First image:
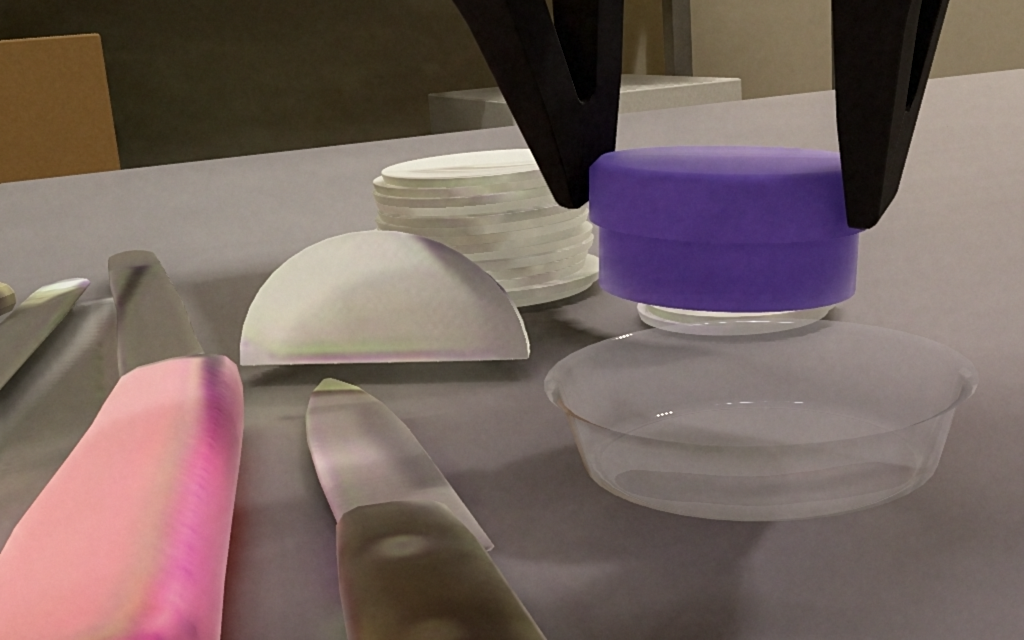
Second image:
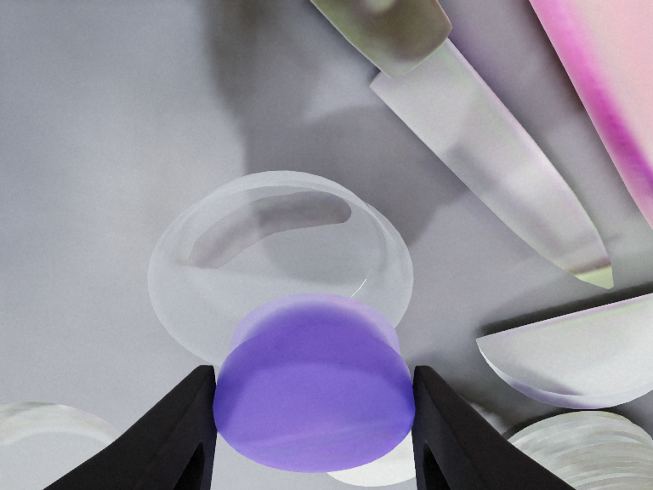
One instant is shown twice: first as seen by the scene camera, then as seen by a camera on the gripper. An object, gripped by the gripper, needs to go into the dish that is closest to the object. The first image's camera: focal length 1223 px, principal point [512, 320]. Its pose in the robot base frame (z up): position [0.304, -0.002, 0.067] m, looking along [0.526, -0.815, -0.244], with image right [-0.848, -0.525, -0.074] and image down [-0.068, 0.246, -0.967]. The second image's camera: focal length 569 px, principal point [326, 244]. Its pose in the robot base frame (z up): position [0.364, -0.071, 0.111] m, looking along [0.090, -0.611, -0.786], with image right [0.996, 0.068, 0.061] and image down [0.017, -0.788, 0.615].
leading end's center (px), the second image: [315, 351]
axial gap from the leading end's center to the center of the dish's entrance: 11 mm
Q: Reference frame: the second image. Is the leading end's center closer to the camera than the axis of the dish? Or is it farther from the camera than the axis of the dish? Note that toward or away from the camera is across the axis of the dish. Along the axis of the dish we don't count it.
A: farther
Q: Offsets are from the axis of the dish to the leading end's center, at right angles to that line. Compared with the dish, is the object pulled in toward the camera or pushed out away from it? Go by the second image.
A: Pushed out
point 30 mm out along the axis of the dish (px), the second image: [282, 400]
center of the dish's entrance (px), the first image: [754, 373]
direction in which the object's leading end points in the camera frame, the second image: [0.00, -0.65, 0.76]
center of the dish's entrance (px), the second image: [282, 291]
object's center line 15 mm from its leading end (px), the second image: [314, 409]
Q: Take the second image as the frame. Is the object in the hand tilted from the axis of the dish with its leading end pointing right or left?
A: right
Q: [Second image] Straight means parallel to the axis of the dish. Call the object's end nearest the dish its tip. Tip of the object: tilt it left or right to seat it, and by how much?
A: Left by 3°
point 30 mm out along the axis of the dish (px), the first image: [748, 163]
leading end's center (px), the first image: [724, 284]
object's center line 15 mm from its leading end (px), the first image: [728, 183]
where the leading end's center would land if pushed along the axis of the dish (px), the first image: [727, 354]
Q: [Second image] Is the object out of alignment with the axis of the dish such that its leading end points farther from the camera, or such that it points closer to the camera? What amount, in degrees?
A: closer, 2 degrees
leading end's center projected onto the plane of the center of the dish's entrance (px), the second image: [313, 316]
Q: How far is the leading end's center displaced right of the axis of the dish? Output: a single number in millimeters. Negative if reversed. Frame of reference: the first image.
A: -4
